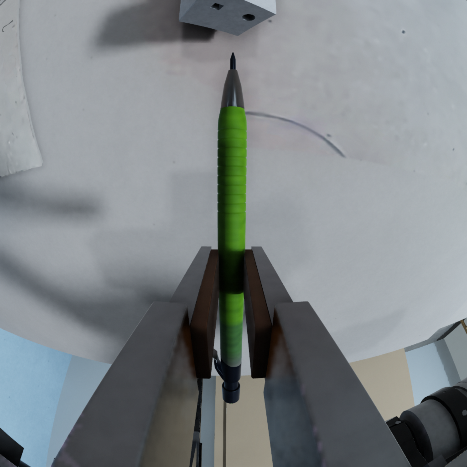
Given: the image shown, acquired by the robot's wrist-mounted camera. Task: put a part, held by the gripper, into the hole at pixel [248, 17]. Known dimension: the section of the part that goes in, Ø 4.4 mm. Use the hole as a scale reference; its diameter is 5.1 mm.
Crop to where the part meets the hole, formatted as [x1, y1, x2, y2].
[150, 0, 320, 170]
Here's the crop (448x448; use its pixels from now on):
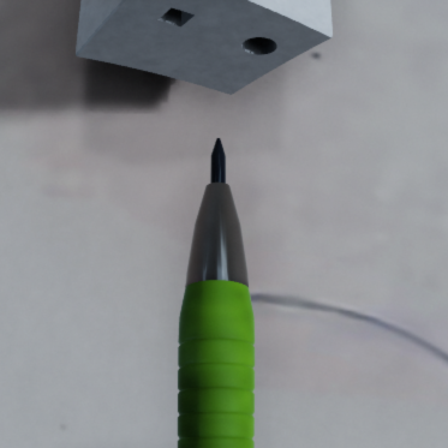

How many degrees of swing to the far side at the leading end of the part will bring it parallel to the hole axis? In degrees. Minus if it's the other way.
-5

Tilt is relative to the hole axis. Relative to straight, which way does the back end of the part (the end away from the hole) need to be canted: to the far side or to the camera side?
Far side

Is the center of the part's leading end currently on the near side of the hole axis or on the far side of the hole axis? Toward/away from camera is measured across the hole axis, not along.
near side

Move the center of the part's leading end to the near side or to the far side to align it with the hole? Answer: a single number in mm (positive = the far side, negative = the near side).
2.3

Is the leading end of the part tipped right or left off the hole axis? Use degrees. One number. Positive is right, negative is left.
0
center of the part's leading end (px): (218, 138)
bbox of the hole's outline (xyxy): [242, 37, 277, 54]
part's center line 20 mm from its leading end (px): (216, 267)
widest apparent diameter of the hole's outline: 35 px
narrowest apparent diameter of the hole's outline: 17 px
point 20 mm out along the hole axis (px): (260, 155)
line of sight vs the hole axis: 55°
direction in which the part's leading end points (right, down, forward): [0.01, -0.97, -0.25]
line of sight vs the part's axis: 59°
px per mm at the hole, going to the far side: 3.4
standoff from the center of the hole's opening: 18.4 mm
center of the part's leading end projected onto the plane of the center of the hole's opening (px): (219, 37)
